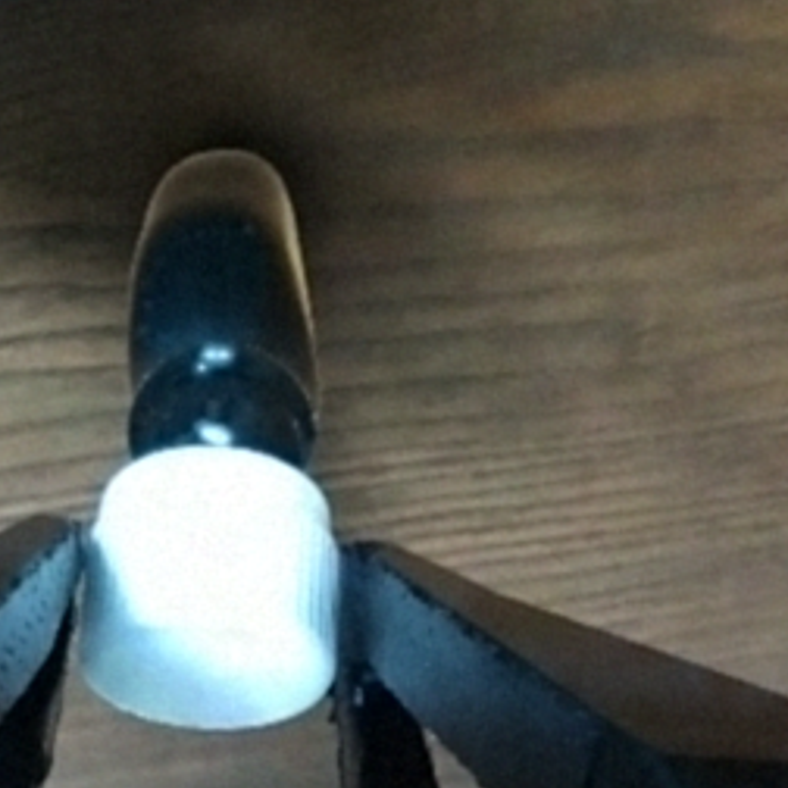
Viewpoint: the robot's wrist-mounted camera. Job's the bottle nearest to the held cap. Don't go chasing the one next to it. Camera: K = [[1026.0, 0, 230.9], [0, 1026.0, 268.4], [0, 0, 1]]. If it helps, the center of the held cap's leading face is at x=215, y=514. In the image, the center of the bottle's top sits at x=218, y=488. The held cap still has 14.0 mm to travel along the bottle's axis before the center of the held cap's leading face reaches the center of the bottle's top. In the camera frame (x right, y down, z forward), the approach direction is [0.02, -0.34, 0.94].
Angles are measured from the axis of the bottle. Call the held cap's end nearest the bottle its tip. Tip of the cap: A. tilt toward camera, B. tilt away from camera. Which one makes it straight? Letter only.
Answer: B
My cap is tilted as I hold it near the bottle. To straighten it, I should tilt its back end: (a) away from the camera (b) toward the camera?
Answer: b
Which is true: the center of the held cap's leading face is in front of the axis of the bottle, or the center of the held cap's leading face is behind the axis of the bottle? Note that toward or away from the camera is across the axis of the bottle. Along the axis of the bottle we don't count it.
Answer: in front
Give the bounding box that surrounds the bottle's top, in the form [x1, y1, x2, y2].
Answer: [132, 412, 303, 559]
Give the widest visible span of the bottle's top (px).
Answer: 171 px
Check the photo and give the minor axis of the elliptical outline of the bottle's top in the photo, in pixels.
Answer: 146 px
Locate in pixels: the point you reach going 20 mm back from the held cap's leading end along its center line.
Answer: x=205, y=666
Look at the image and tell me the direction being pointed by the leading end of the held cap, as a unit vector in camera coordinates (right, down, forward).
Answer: [0.04, -0.68, 0.73]
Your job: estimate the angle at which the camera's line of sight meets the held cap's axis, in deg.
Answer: 57°
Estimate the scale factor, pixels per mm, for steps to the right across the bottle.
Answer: 7.1
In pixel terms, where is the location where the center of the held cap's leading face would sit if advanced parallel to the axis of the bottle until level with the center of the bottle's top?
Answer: x=218, y=457
